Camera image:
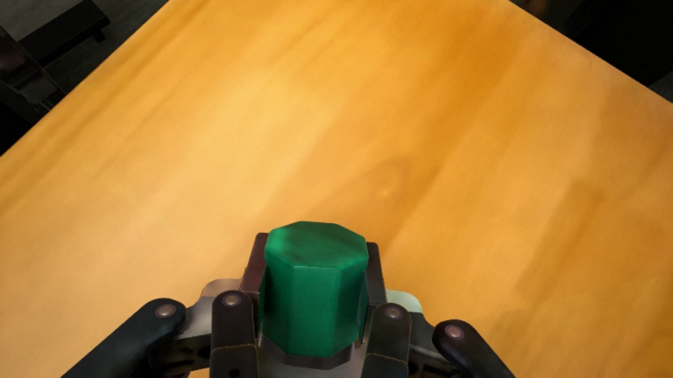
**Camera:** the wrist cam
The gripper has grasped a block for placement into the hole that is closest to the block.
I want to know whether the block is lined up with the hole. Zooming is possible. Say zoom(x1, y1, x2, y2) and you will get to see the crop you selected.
zoom(170, 158, 390, 378)
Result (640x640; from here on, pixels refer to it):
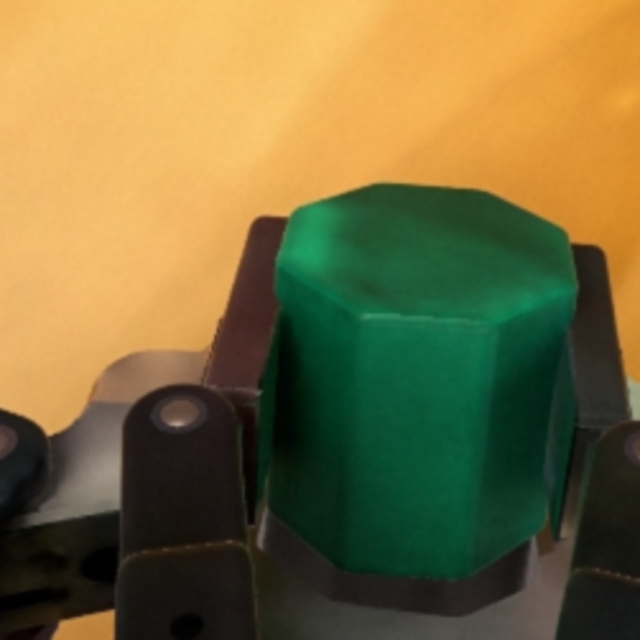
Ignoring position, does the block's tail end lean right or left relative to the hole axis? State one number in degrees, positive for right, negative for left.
-3
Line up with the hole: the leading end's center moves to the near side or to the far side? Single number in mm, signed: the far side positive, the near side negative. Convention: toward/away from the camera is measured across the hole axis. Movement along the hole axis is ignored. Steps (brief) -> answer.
Leading end at (408, 485), hole at (401, 533)
Gap along the axis ≈ 7.1 mm
Pushed straight in, it lands at (400, 533)
Its miss has a component of 0.6 px to the far side
Scale that way ≈ 3.54 px/mm
Offset = 0.6 / 3.54 = 0.2 mm
So: -0.2
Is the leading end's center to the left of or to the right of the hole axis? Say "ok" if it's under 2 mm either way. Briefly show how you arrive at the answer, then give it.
Leading end at (408, 485), hole at (401, 533)
Gap along the axis ≈ 7.1 mm
Pushed straight in, it lands at (400, 533)
Its miss has a component of 0.4 px left
Scale that way ≈ 7.17 px/mm
Offset = 0.4 / 7.17 = 0.1 mm
So: ok
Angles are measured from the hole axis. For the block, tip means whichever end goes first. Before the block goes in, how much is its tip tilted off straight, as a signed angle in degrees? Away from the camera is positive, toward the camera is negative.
+12°
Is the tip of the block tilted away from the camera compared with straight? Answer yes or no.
yes
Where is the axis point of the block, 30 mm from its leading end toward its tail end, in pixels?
(424, 295)
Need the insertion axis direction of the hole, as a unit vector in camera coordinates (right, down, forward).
[-0.15, 0.98, 0.14]
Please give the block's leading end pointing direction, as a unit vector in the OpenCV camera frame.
[-0.09, 0.94, 0.34]
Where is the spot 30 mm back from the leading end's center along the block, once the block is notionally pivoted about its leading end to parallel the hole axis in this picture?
(439, 278)
